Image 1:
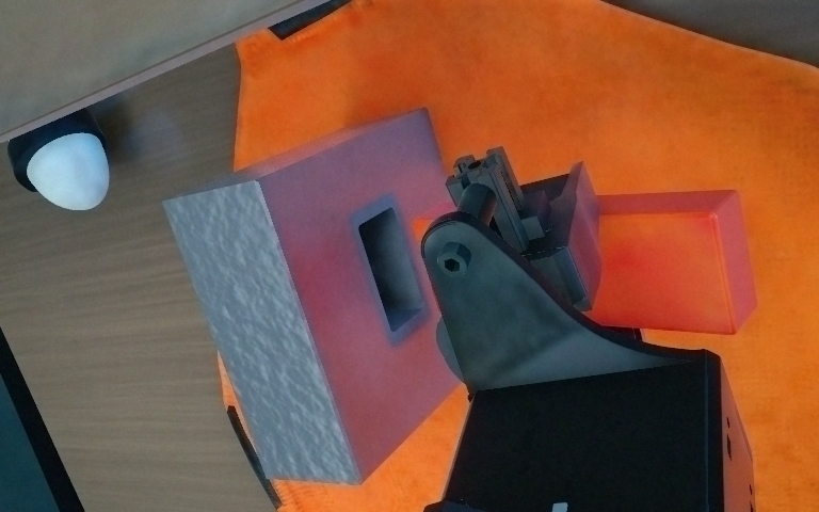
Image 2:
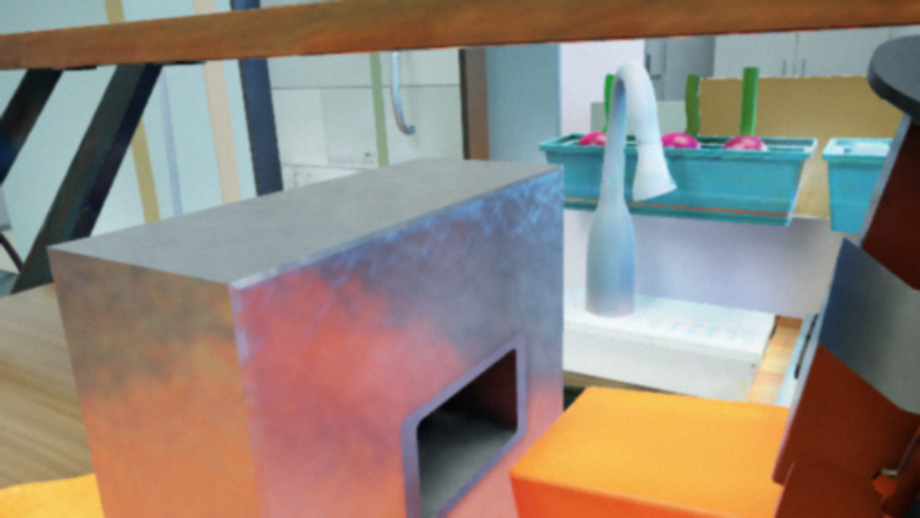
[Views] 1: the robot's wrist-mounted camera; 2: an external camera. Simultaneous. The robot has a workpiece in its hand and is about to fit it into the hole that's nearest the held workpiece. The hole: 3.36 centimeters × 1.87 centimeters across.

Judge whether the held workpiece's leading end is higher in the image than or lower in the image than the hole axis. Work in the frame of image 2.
lower
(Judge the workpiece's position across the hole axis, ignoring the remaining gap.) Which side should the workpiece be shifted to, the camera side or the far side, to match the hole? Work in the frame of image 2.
The camera side, 2.1 mm.
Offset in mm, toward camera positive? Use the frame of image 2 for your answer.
-2.1 mm
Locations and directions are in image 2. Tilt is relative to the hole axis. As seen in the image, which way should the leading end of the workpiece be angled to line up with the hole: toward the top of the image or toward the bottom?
top
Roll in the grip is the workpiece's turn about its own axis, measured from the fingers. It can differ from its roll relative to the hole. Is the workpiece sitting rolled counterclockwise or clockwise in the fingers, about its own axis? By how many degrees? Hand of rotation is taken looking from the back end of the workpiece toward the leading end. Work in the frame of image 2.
clockwise, 13°
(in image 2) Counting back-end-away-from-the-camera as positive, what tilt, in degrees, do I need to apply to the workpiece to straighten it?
8 degrees
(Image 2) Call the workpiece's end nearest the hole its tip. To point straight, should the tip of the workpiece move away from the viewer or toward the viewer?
toward
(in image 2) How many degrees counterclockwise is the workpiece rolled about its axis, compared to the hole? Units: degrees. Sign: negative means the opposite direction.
+3
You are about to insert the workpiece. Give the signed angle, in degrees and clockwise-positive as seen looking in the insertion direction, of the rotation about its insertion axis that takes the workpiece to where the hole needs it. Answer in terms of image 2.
+3°
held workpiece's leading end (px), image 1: (439, 257)
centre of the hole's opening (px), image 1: (392, 269)
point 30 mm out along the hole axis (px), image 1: (478, 258)
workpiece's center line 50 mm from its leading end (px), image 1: (591, 260)
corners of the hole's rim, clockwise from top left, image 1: (357, 226), (392, 205), (424, 308), (392, 333)
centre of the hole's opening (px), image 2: (473, 428)
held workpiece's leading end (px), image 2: (556, 461)
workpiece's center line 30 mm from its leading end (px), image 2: (742, 495)
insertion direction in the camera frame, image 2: [-0.85, -0.12, 0.52]
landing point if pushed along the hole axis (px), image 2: (476, 437)
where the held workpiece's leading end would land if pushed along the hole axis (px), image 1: (395, 263)
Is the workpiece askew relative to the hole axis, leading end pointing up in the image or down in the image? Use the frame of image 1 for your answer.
up
